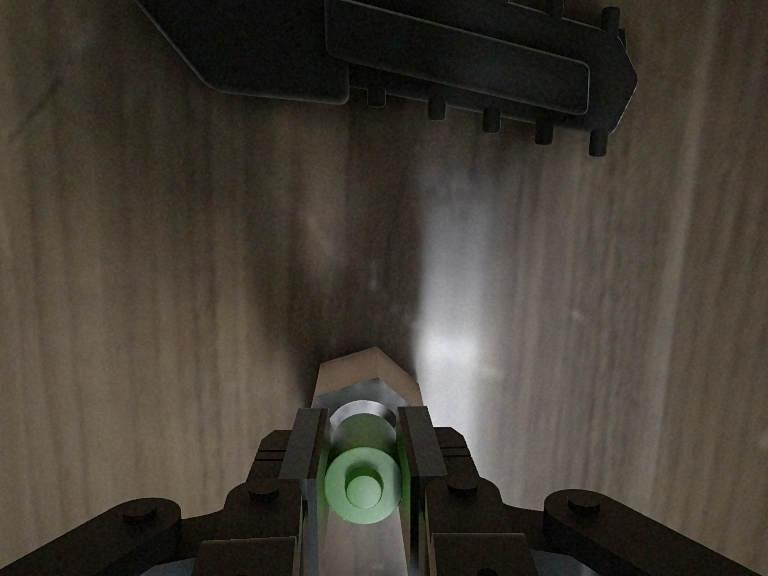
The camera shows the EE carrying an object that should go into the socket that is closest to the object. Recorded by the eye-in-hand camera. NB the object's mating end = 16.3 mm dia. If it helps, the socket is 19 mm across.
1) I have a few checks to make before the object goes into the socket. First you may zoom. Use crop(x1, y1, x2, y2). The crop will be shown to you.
crop(260, 360, 460, 560)
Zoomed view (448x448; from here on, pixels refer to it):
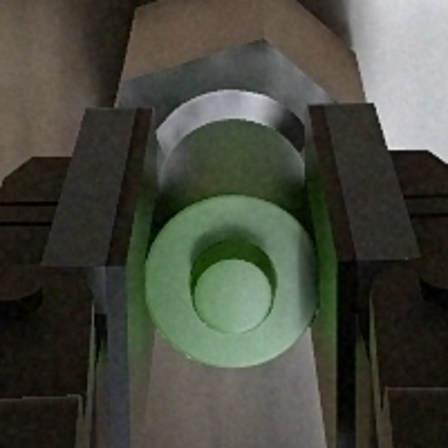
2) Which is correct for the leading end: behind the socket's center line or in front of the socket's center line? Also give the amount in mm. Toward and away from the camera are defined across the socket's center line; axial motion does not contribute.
behind, 0.4 mm
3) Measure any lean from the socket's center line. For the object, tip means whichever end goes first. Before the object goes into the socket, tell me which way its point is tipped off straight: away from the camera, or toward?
Away
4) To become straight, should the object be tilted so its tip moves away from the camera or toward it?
It should be tilted so its tip moves toward the camera.
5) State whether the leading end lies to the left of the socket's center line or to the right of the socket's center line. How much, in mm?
right, 0.2 mm
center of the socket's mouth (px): [232, 173]
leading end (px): [233, 192]
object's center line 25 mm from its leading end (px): [233, 284]
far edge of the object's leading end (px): [233, 266]
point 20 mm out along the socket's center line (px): [232, 259]
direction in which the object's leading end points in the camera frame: [-0.03, -0.10, 0.99]
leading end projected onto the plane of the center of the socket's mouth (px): [233, 176]
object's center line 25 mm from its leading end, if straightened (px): [233, 311]
